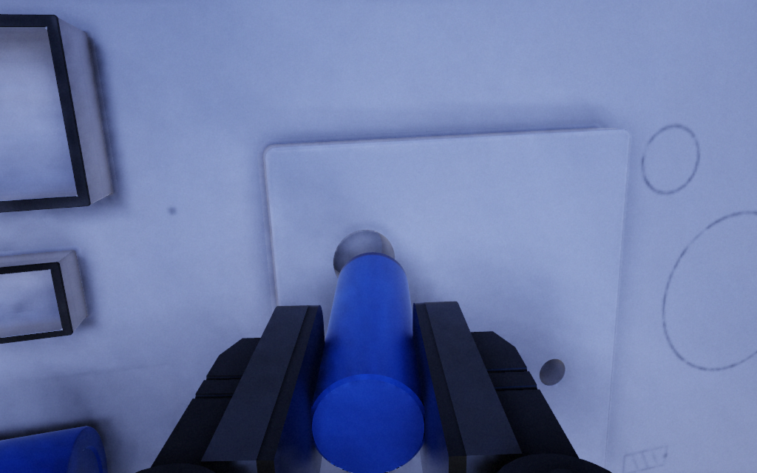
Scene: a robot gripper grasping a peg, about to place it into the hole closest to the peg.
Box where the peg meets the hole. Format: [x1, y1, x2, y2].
[250, 130, 590, 470]
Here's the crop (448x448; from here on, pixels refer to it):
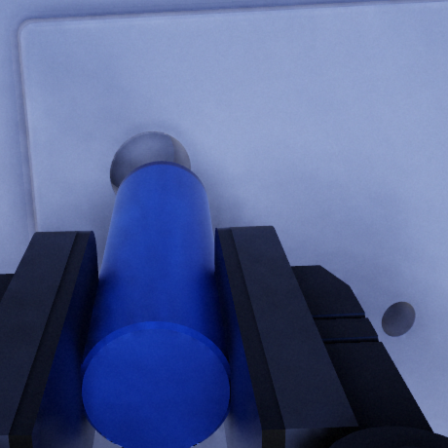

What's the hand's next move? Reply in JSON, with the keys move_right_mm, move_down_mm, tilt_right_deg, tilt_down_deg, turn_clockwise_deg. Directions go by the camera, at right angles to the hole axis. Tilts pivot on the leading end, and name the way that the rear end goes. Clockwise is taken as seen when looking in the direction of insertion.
{"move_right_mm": 2.9, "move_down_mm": 0.4, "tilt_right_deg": 14, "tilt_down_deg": -4, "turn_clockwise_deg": 0}
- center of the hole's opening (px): (151, 172)
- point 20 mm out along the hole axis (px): (176, 202)
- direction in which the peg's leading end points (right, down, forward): [0.00, -0.29, 0.96]

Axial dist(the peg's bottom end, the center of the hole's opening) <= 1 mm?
no
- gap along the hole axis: 21 mm
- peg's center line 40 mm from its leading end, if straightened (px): (242, 311)
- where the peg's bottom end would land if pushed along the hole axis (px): (137, 171)
